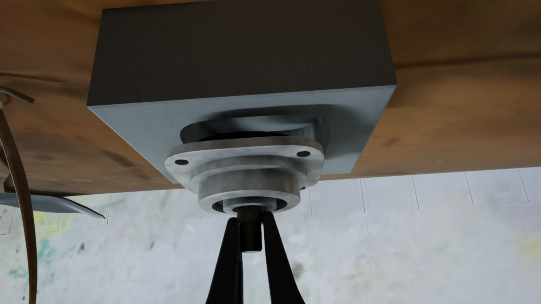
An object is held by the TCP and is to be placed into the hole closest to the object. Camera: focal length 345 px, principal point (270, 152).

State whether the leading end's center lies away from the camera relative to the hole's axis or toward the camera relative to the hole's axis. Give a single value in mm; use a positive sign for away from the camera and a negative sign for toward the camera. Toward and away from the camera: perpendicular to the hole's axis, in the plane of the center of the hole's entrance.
-7.4
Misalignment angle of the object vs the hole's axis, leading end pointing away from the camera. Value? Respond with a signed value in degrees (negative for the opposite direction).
1
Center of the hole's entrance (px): (258, 148)
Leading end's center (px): (248, 159)
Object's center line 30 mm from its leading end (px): (250, 236)
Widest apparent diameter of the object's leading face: 132 px
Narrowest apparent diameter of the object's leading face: 48 px
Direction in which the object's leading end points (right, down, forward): [-0.05, -0.93, 0.38]
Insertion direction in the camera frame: [-0.05, -0.93, 0.37]
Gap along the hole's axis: 7.5 mm
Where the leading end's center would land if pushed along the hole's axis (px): (248, 141)
